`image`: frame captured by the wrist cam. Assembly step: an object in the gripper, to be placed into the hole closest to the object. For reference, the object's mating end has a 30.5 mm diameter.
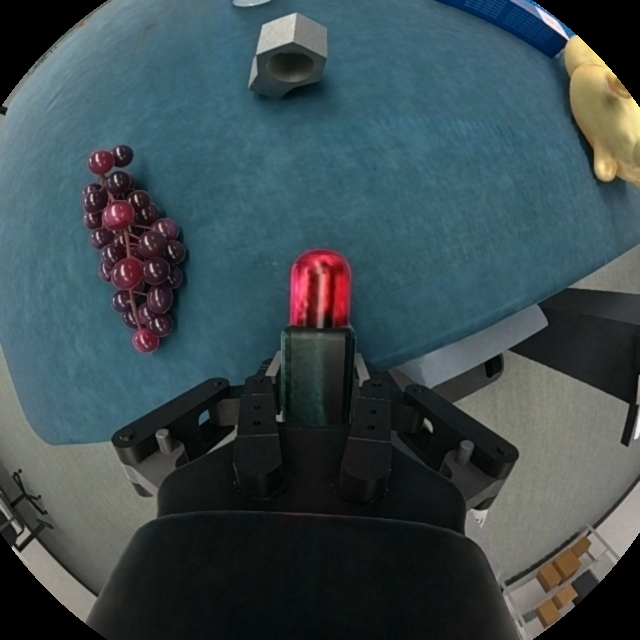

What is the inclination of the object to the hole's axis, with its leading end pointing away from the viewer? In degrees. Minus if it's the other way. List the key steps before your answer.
Leading end at (322, 250)
50 mm back along its center line: (319, 345)
If it were straight, that would be at (321, 345)
The difference has a component of 0.3 px toward the viewer
At about 0.46 px/mm, that's 0.3 / 0.46 = 0.7 mm
Its rear end leans asin(0.7 / 50) = 1° that way, so its leading end points away from the viewer
Final answer: 1
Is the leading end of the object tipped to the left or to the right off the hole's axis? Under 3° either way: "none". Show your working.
Leading end at (322, 250)
50 mm back along its center line: (319, 345)
If it were straight, that would be at (321, 345)
The difference has a component of 2.1 px to the left
At about 1.88 px/mm, that's 2.1 / 1.88 = 1.1 mm
Its rear end leans asin(1.1 / 50) = 1° that way, so its leading end points to the right
Final answer: none
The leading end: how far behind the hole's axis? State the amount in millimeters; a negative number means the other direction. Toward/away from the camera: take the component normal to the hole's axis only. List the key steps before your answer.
Leading end at (322, 250), hole at (290, 67)
Gap along the axis ≈ 125.4 mm
Pushed straight in, it lands at (323, 69)
Its miss has a component of 1.4 px away from the viewer
Scale that way ≈ 0.97 px/mm
Offset = 1.4 / 0.97 = 1.4 mm
Final answer: 1.4
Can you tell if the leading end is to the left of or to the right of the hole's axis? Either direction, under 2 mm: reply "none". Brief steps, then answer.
Leading end at (322, 250), hole at (290, 67)
Gap along the axis ≈ 125.4 mm
Pushed straight in, it lands at (323, 69)
Its miss has a component of 33.4 px to the right
Scale that way ≈ 1.57 px/mm
Offset = 33.4 / 1.57 = 21.3 mm
Final answer: right
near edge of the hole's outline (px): (289, 51)
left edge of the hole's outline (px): (265, 68)
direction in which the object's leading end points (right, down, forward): [0.03, -0.99, -0.13]
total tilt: 2°
